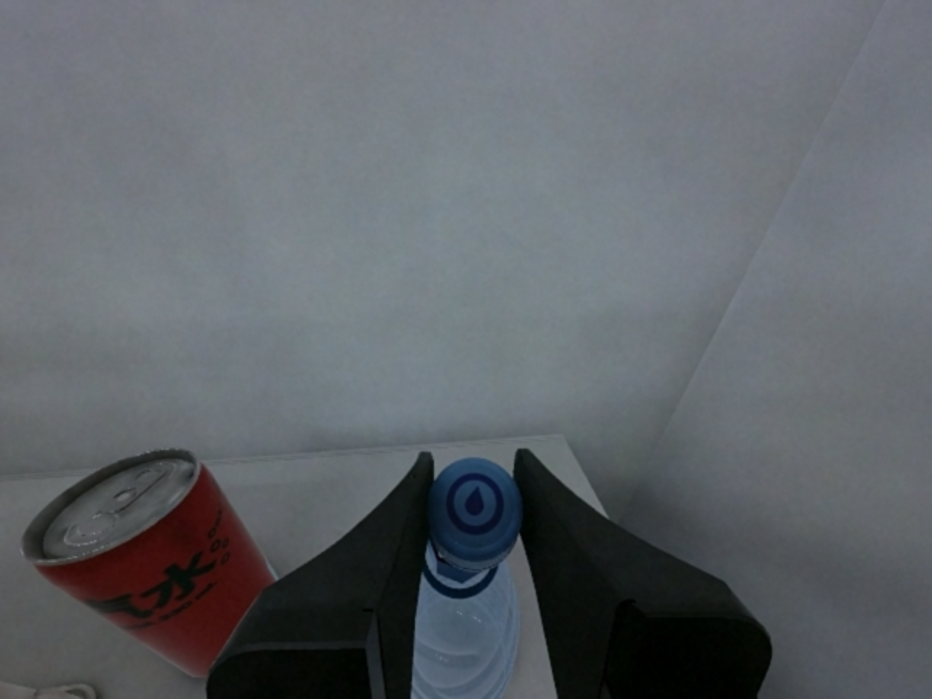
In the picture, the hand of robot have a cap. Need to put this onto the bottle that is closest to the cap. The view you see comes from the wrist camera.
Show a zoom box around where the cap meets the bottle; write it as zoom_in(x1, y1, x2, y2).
zoom_in(360, 420, 580, 640)
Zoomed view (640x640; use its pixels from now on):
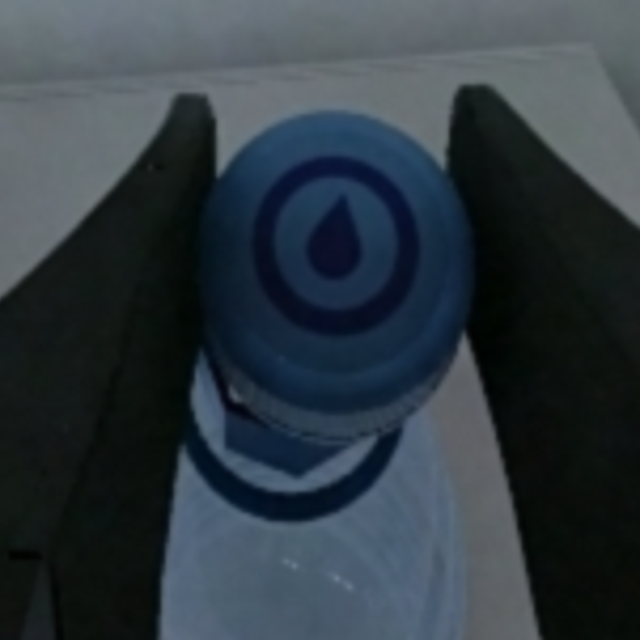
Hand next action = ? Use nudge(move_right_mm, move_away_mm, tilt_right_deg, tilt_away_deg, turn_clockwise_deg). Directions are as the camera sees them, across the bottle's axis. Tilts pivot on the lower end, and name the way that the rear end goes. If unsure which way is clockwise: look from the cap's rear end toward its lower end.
nudge(-4.6, 2.9, 0, 13, 0)
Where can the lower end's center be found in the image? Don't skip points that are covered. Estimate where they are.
(332, 280)
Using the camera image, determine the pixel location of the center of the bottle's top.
(292, 326)
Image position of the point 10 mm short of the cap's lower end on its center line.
(334, 250)
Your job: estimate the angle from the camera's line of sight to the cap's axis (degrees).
17
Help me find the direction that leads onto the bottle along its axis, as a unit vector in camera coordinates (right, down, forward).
[-0.03, 0.87, 0.49]
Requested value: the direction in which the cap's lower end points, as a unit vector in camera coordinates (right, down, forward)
[-0.01, 0.73, 0.68]
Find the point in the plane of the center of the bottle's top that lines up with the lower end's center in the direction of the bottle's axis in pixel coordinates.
(327, 352)
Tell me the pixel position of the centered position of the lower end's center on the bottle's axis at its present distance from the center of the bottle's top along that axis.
(295, 254)
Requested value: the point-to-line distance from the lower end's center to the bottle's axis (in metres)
0.005
